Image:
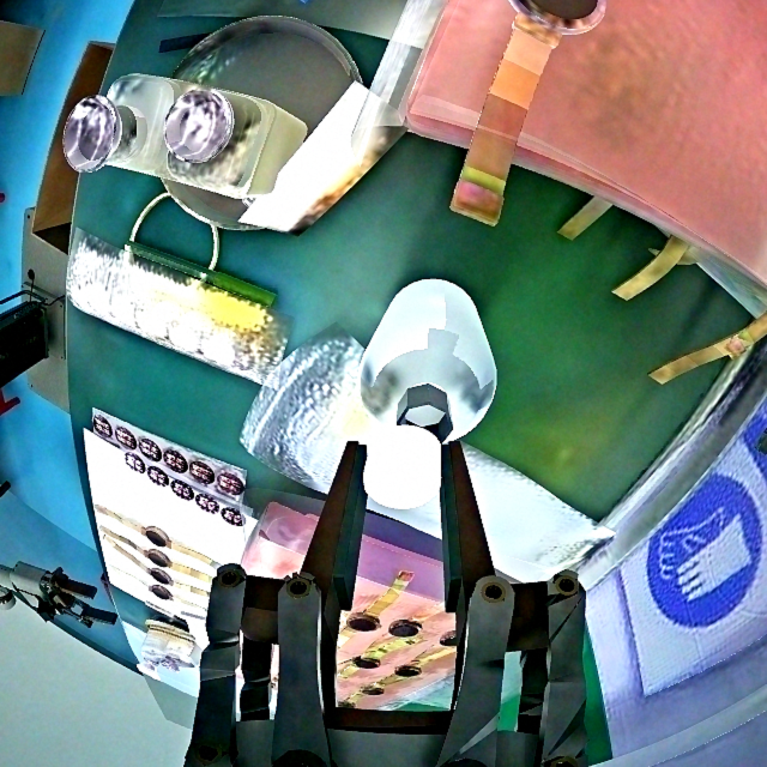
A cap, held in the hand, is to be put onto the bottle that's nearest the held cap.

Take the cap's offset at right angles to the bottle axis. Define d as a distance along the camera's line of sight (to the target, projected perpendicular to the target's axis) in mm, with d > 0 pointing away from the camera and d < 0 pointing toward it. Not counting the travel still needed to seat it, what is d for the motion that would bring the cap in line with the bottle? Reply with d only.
-4.0
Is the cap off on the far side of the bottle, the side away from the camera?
Yes
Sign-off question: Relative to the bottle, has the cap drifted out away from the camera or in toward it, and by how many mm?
Out away from the camera, 4.0 mm
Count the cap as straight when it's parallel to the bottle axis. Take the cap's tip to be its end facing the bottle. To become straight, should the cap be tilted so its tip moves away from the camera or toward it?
It should be tilted so its tip moves away from the camera.
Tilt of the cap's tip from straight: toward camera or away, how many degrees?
Toward, 7°
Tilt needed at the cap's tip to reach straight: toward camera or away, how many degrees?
Away, 7°
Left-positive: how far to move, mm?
-7.6 mm
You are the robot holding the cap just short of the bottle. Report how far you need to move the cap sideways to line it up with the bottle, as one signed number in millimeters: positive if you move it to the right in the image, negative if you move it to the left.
+7.6 mm
